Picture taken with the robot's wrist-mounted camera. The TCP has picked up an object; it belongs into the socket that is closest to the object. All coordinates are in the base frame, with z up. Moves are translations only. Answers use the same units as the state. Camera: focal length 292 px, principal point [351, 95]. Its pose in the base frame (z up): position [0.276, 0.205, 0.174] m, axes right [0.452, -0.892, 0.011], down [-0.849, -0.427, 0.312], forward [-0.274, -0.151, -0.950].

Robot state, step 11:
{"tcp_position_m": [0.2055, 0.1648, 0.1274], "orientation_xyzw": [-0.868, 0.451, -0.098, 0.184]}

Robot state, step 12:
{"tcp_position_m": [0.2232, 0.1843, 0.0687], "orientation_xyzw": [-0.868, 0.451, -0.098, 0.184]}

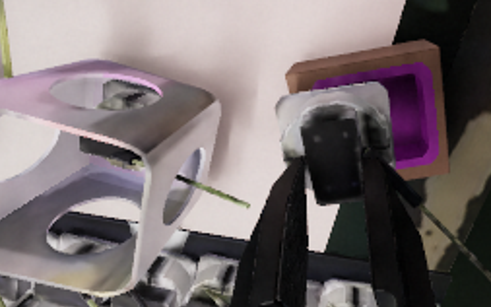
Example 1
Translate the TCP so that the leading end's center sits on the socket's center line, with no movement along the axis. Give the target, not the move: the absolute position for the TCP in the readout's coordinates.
[0.2306, 0.1653, 0.0687]
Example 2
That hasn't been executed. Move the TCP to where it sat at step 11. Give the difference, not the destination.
[-0.0177, -0.0195, 0.0587]
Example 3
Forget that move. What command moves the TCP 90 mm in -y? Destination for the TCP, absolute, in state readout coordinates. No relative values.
[0.2232, 0.0943, 0.0687]
